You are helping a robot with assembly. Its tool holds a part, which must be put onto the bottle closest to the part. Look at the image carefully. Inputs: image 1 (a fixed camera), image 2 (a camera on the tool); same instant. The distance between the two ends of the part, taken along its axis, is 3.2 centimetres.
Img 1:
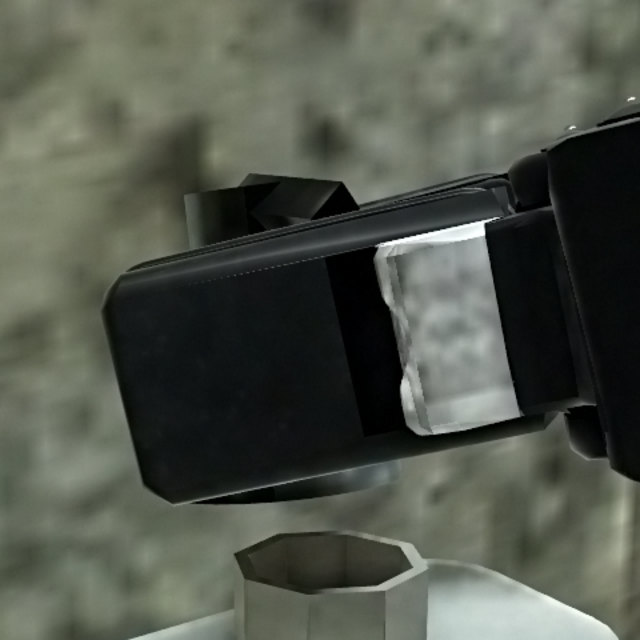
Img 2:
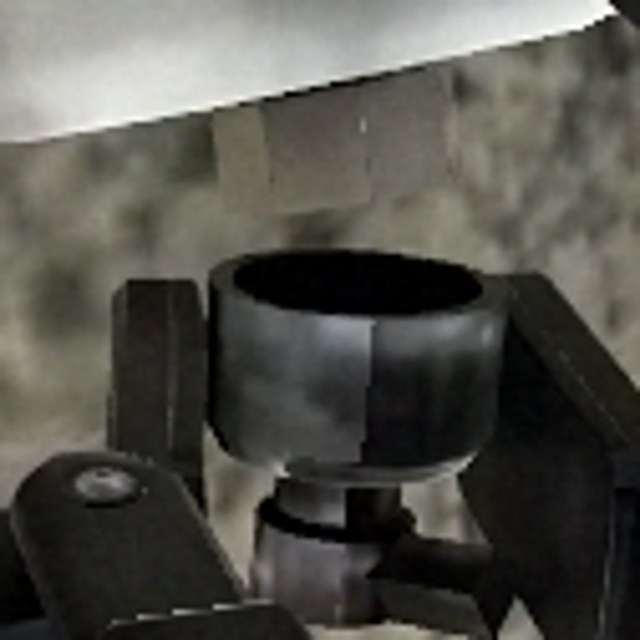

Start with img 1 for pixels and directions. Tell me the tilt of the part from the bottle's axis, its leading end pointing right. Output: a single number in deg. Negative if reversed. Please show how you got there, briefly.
Leading end at [283, 490]
30 mm back along its center line: [247, 189]
If it were straight, that would be at [284, 192]
The difference has a component of 37.9 px left
At about 10.35 px/mm, that's 37.9 / 10.35 = 3.7 mm
Its rear end leans asin(3.7 / 30) = 7° that way, so its leading end points right
Final answer: 7

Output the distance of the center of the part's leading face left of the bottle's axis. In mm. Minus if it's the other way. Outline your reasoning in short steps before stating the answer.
Leading end at [283, 490], bottle at [329, 561]
Gap along the axis ≈ 7.6 mm
Pushed straight on, it lands at [283, 561]
Its miss has a component of 45.7 px left
Scale that way ≈ 9.95 px/mm
Offset = 45.7 / 9.95 = 4.6 mm
Final answer: 4.6

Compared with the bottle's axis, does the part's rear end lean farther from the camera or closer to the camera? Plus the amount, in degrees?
Farther, 13°

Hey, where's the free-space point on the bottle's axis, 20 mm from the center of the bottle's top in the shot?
[331, 369]

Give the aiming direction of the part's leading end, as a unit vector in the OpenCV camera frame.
[0.14, 0.98, 0.13]

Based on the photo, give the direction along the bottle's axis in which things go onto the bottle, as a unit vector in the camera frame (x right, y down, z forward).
[0.05, 0.93, 0.36]

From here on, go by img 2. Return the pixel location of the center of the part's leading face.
[357, 275]

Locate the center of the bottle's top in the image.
[344, 193]

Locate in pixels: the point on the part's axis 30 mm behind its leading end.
[328, 593]

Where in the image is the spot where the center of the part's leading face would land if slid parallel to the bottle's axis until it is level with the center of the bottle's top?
[345, 187]

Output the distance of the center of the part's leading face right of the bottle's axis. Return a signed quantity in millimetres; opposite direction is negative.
0.1
